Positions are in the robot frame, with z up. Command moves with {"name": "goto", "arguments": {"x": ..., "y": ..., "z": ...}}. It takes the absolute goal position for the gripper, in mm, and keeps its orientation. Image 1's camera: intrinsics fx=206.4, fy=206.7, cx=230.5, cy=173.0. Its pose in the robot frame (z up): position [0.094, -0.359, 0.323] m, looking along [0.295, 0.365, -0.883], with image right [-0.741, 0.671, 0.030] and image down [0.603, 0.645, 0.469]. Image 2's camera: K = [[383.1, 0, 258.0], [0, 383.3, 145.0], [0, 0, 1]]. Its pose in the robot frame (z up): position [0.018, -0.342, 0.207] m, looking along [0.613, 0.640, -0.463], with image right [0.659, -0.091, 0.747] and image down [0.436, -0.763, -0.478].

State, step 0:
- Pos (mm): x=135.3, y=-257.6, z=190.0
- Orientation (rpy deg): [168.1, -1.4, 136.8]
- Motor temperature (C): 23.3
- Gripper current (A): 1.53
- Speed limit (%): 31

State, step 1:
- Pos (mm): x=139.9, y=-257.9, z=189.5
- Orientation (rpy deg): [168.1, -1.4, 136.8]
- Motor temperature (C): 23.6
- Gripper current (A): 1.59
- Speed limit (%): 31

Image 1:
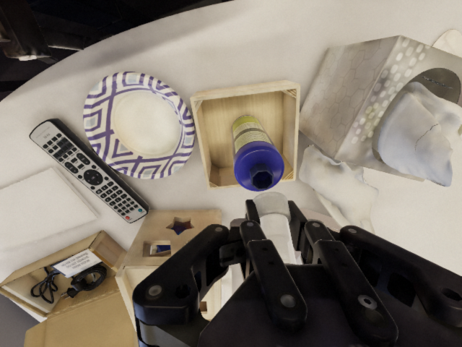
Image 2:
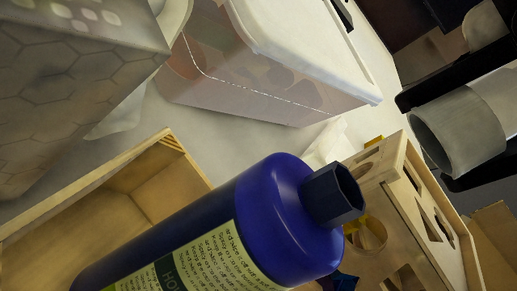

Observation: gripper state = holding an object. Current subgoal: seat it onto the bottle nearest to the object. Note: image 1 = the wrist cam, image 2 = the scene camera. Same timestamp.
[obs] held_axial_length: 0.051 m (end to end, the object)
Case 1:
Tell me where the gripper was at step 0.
x=135.3, y=-257.6, z=190.0
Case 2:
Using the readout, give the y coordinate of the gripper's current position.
-257.9 mm
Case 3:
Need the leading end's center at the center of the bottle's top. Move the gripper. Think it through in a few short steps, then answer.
Now at x=139.9, y=-257.9, z=189.5
Move by x=-1.1, y=-1.8, z=-31.1
x: 139.9 - 1.1 = 138.8
y: -257.9 - 1.8 = -259.7
z: 189.5 - 31.1 = 158.4
Answer: {"name": "goto", "arguments": {"x": 138.8, "y": -259.7, "z": 158.4}}
